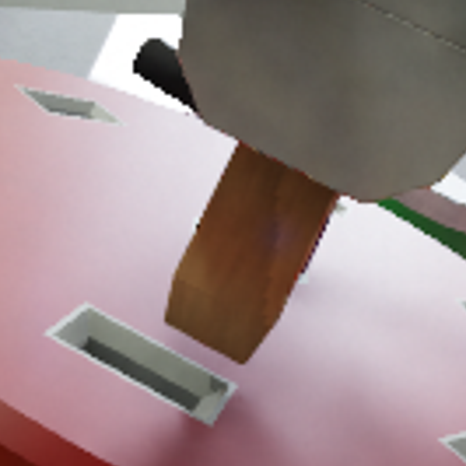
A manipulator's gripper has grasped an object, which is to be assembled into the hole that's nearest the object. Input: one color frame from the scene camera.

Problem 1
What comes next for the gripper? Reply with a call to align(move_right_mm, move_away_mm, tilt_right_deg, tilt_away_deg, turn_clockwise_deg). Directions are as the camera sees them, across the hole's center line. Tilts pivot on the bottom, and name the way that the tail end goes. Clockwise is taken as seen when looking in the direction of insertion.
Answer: align(-3.6, -4.0, 0, -6, -3)
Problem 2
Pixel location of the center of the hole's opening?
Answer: [144, 360]
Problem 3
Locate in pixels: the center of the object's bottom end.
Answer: [204, 343]
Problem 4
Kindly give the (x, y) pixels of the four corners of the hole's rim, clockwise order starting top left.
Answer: [61, 336], [91, 312], [222, 384], [201, 413]
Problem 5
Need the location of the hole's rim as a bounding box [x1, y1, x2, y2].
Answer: [61, 312, 222, 413]
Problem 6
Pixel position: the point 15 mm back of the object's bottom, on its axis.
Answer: [285, 173]
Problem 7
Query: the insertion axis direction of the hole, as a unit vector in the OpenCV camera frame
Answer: [-0.44, 0.90, 0.05]
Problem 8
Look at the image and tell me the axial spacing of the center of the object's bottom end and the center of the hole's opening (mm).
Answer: 2
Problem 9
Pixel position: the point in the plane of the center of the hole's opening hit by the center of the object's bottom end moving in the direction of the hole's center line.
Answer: [195, 360]
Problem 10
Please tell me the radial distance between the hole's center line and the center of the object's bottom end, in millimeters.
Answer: 5
